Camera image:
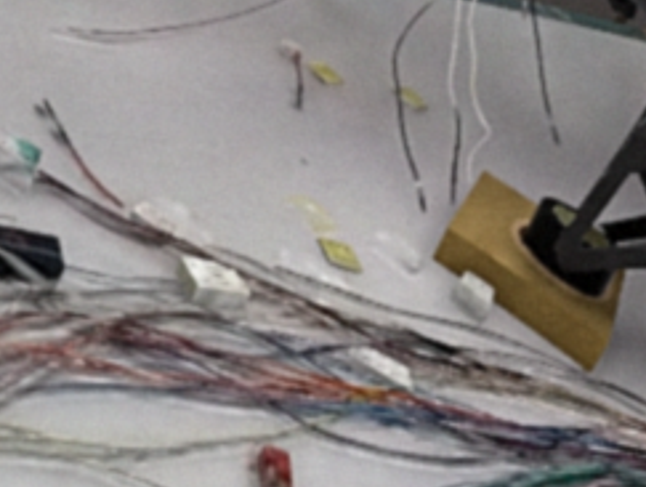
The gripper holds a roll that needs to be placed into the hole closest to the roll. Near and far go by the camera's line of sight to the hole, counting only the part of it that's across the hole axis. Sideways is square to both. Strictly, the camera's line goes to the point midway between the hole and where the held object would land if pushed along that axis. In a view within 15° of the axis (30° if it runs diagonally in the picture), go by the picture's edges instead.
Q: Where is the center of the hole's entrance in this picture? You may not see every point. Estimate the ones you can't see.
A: (562, 258)

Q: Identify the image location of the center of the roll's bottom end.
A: (563, 264)

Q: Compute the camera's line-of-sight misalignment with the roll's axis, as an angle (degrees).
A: 76°

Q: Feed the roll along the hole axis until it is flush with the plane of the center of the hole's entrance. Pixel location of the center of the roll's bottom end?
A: (561, 268)

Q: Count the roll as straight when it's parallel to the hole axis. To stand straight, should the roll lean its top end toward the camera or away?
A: toward

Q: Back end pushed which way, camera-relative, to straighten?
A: Toward the camera.

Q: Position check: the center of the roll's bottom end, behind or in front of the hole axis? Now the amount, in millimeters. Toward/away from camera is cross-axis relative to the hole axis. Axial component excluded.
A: Hard to tell from this view: probably between 23.0 mm in front and 5.0 mm in front. I'd look again from closer, or from another side.
